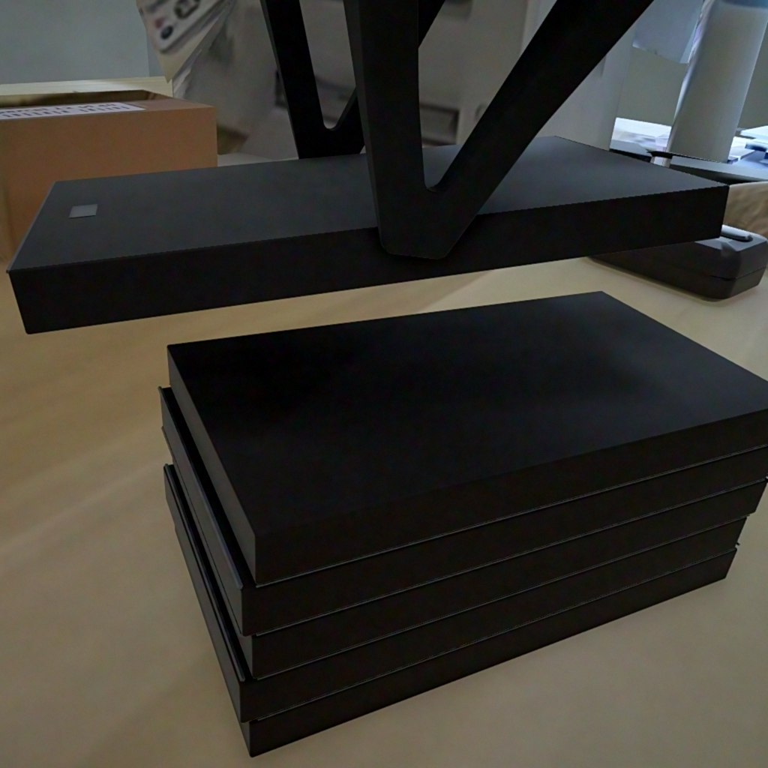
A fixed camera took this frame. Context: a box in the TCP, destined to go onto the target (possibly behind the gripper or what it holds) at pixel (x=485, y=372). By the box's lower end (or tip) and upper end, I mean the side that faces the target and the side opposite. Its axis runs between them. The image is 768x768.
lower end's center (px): (364, 231)
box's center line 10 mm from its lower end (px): (362, 195)
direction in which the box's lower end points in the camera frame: [0.04, 0.88, 0.47]
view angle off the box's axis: 74°
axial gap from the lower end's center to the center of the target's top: 35 mm
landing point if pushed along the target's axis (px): (357, 344)
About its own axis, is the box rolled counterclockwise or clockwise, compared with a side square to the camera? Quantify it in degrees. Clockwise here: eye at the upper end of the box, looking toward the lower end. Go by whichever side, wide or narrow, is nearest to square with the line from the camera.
counterclockwise, 15°
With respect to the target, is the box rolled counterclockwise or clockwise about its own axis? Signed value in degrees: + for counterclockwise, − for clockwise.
-9
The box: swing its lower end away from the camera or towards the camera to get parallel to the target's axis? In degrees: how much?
away, 1°
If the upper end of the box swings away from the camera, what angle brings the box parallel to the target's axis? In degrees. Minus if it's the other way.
-1
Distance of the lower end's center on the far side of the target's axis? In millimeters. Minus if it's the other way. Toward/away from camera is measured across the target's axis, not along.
9
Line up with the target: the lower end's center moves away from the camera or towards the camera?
towards
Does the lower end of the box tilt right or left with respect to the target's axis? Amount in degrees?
right, 7°
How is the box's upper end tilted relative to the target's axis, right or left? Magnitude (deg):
left, 7°
